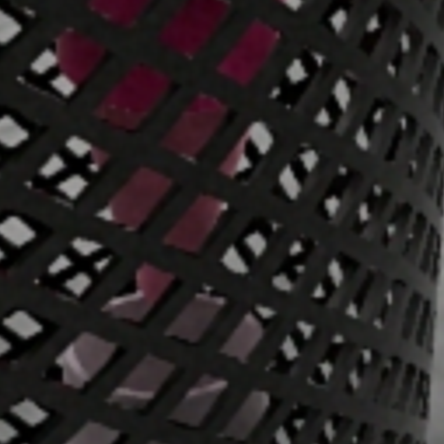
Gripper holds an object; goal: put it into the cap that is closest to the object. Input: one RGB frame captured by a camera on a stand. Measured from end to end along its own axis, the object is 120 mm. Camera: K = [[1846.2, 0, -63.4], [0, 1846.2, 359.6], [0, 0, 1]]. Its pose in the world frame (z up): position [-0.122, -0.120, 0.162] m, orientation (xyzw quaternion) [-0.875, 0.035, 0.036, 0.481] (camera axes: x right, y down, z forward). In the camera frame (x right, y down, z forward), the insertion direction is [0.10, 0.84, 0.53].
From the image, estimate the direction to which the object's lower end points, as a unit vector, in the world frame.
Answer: [-0.02, 0.18, -0.98]

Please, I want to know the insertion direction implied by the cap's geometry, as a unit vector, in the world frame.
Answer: [0.00, 0.00, -1.00]

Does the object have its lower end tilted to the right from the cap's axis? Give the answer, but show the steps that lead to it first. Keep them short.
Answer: Lower end at [163, 297]
20 mm back along its center line: [167, 83]
If it were straight, that would be at [154, 59]
The difference has a component of 11.7 px to the right
At about 14.17 px/mm, that's 11.7 / 14.17 = 0.8 mm
Its upper end leans asin(0.8 / 20) = 2° that way, so its lower end points to the left
Answer: no

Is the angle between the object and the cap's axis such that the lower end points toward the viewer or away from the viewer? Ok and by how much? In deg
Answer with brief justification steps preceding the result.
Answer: Lower end at [163, 297]
20 mm back along its center line: [167, 83]
If it were straight, that would be at [154, 59]
The difference has a component of 20.7 px toward the viewer
At about 5.78 px/mm, that's 20.7 / 5.78 = 3.6 mm
Its upper end leans asin(3.6 / 20) = 10° that way, so its lower end points away from the viewer
Answer: away, 10°
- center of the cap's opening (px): [163, 342]
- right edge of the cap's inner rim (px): [256, 338]
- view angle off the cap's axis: 58°
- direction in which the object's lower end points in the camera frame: [0.07, 0.73, 0.68]
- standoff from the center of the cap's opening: 4.0 mm
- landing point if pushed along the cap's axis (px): [165, 341]
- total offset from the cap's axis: 0.2 mm
